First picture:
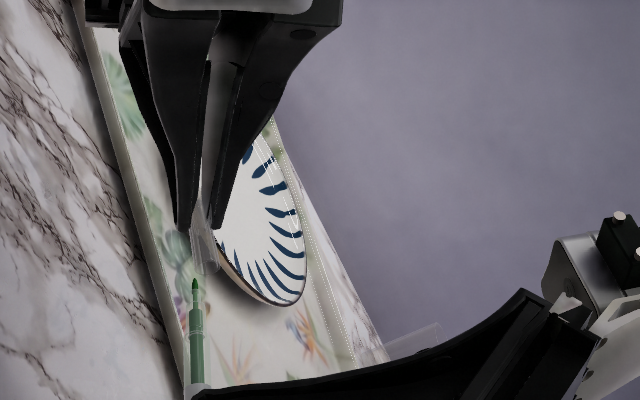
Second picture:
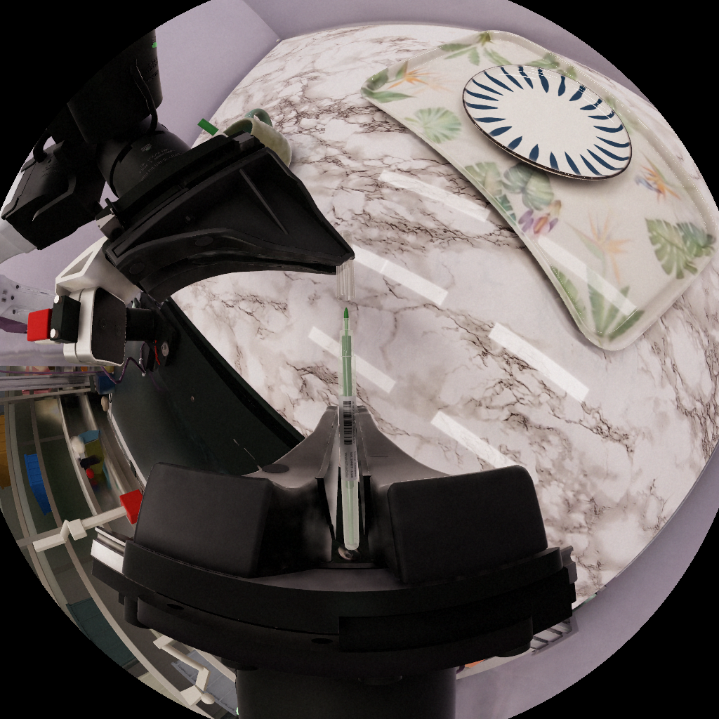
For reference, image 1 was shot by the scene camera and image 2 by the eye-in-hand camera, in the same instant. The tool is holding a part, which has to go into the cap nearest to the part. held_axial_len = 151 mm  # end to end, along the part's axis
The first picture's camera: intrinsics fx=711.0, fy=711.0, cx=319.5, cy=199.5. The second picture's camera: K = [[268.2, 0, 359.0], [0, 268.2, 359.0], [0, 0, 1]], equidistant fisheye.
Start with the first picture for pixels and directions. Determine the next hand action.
Tilt the part's back end 6 degrees to the right, pivoting on its leading end. Shift the part 5.6 mm to the right. Then slide it straight in.
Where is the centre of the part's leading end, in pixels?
(194, 278)
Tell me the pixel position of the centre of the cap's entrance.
(207, 267)
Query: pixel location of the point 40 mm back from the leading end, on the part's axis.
(197, 368)
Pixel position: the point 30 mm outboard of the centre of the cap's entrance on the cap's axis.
(218, 332)
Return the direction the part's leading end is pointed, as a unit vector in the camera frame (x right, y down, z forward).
[-0.14, -0.75, 0.65]
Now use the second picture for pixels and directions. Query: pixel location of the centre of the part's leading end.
(346, 307)
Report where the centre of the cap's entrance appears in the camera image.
(346, 298)
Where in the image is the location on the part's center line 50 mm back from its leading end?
(347, 398)
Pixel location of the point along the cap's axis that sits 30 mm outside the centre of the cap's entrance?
(348, 353)
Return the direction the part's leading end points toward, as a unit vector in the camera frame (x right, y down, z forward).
[-0.02, -1.00, 0.00]
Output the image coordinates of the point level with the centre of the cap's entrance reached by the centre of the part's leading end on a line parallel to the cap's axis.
(345, 301)
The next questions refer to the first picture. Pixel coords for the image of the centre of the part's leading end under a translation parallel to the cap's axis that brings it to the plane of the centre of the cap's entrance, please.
(193, 270)
